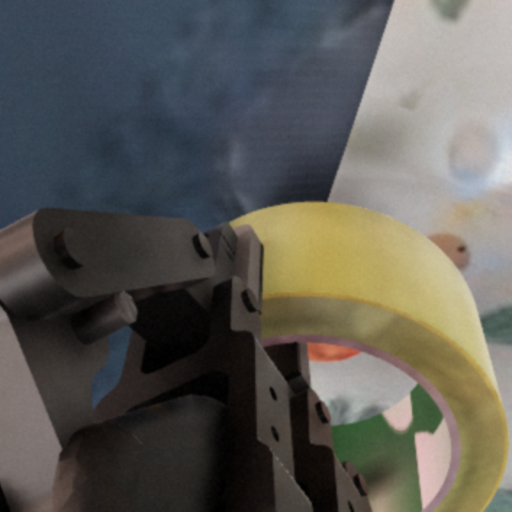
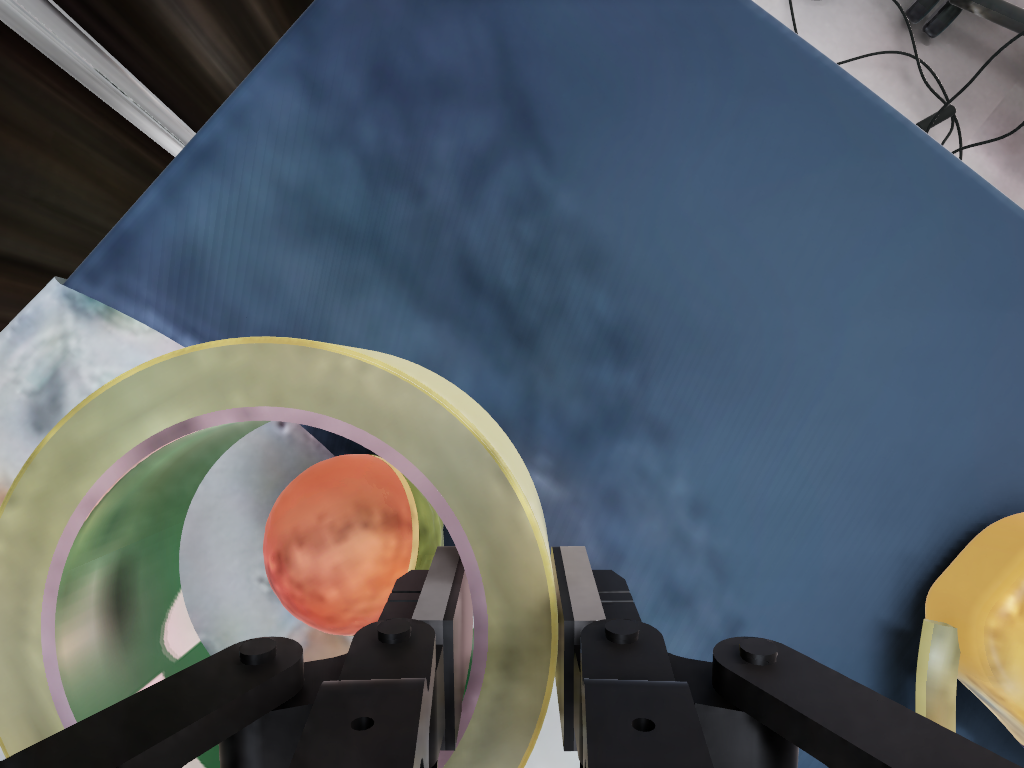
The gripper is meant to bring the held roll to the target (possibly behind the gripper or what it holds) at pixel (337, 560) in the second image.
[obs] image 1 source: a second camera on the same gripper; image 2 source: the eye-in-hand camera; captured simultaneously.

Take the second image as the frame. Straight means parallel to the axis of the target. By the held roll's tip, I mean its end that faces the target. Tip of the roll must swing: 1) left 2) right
1
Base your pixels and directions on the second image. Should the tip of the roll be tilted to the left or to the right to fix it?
The tip should be tilted to the left.
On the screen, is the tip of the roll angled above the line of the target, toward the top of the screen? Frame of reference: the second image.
Yes
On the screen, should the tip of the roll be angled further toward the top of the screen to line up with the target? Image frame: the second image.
No
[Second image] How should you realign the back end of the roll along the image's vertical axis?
Tilt it up
